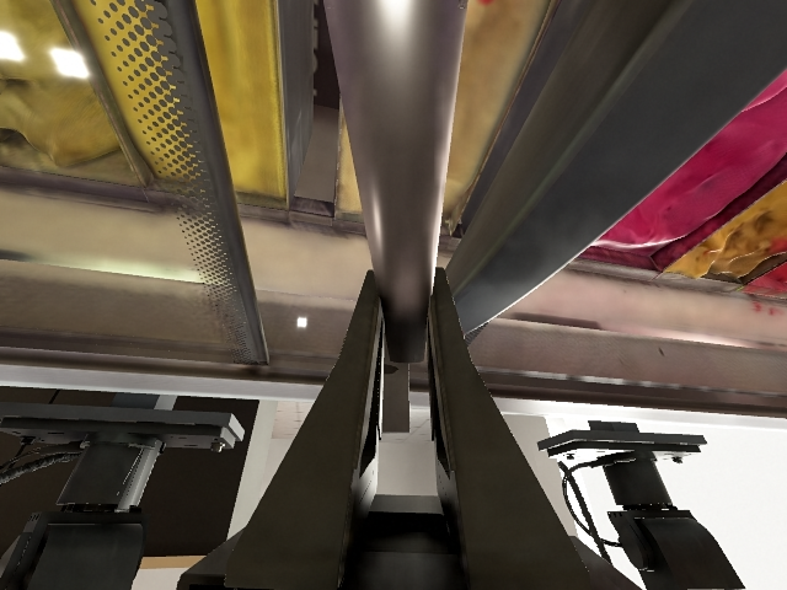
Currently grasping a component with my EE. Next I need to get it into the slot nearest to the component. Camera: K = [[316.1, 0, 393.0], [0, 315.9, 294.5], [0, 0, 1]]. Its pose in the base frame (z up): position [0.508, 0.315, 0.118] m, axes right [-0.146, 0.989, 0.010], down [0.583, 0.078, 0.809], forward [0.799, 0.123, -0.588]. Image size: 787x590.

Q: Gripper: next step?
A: Tilt the component's tail end 14 degrees to the right and 8 degrees toward the bottom of the picture, pivoting on its leading end. Shift the component 9.7 mm to the left and 2.1 mm toward the bottom of the picture. Then guide it straight in.
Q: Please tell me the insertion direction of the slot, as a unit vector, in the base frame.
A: [0.97, -0.05, -0.25]
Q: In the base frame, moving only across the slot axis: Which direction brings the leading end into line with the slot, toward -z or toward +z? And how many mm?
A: 2.4 mm +z
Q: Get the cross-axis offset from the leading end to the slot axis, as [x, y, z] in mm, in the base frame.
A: [0.1, -9.7, 2.4]
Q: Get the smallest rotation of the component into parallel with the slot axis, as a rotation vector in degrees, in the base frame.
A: [-3, 7, -14]
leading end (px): x=406, y=360
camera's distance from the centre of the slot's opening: 17.0 cm
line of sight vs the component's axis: 17 degrees
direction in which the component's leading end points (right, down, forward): [0.05, 0.49, 0.87]
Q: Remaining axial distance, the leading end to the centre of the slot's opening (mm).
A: Can't tell exactly when looking along the axis: probably 13 to 31 mm. A side view would settle it.
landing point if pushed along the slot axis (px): x=399, y=365
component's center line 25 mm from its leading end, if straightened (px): x=420, y=349
